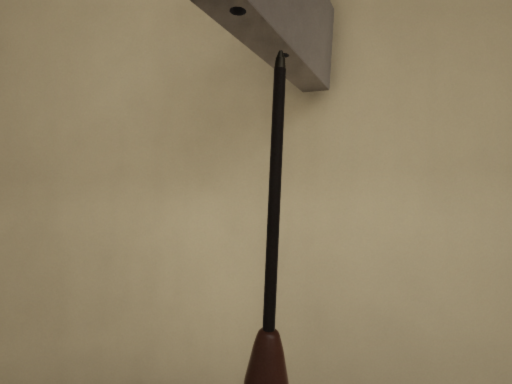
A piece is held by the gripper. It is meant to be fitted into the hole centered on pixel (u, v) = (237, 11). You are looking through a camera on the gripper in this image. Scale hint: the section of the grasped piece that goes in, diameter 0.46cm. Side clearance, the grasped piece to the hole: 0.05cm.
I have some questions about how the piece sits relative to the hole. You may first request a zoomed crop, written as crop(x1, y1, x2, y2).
crop(230, 0, 400, 170)
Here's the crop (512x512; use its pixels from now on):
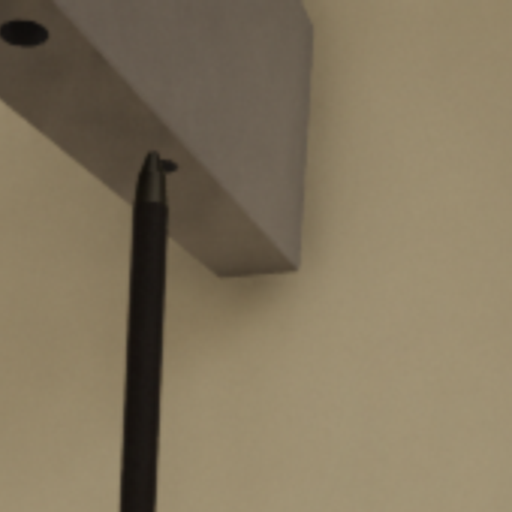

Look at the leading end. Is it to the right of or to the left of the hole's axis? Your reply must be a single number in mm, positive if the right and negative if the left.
+16.0

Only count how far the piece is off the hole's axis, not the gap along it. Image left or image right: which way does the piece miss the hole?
Image right

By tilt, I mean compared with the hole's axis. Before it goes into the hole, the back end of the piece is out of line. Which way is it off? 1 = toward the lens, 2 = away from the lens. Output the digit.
1

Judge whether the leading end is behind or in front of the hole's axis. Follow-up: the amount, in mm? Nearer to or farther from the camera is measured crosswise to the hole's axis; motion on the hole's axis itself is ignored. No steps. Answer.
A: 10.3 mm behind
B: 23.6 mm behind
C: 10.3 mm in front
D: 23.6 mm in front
A

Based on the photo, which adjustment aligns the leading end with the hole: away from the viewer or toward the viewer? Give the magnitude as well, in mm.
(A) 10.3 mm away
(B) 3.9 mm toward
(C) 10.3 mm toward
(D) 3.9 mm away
C

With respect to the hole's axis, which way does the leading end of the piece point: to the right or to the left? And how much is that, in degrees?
0°
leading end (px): x=153, y=153
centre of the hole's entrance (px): x=23, y=33
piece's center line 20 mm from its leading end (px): x=145, y=312
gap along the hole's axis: 8.4 mm
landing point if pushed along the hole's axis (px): x=156, y=84
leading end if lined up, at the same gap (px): x=20, y=110
